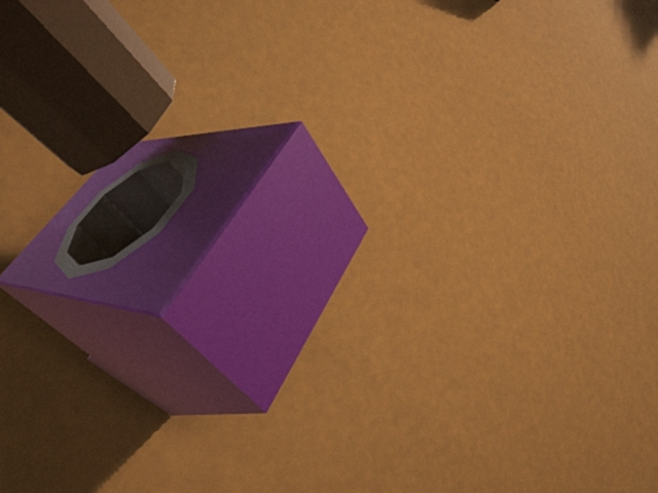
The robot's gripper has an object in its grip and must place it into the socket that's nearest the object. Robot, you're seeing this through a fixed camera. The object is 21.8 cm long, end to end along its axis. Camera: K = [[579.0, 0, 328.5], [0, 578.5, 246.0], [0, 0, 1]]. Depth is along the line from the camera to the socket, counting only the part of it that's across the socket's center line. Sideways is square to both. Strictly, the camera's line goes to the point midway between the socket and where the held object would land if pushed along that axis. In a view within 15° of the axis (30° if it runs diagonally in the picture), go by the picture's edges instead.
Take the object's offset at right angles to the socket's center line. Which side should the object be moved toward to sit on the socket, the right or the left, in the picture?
left

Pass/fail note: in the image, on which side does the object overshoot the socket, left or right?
Right

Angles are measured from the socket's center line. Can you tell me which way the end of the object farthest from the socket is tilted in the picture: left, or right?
Left

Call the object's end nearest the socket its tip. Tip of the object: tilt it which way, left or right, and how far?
4° to the left

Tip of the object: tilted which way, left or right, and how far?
4° to the right

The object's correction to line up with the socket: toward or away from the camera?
Toward

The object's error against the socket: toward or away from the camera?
Away

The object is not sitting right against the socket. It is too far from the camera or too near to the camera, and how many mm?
Too far from the camera, by 7.8 mm.
